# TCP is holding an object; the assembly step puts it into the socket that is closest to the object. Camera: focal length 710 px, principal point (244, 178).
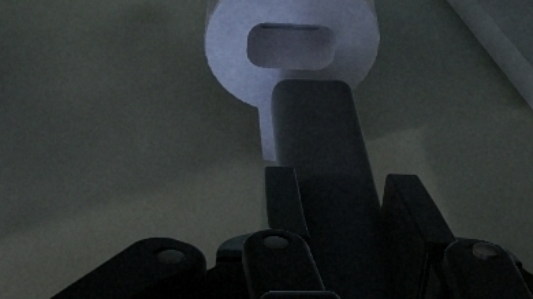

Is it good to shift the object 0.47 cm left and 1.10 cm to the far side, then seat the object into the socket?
No. That move goes the wrong way. Swing the object's rear end 4 deg left, pivoting on its leading end. Move the object 0.47 cm left and 1.10 cm to the near side. Then slide it straight in.
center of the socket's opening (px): (291, 47)
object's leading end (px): (309, 91)
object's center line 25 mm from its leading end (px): (319, 147)
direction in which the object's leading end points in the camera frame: [-0.04, -0.70, 0.71]
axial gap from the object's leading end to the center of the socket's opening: 0.75 cm
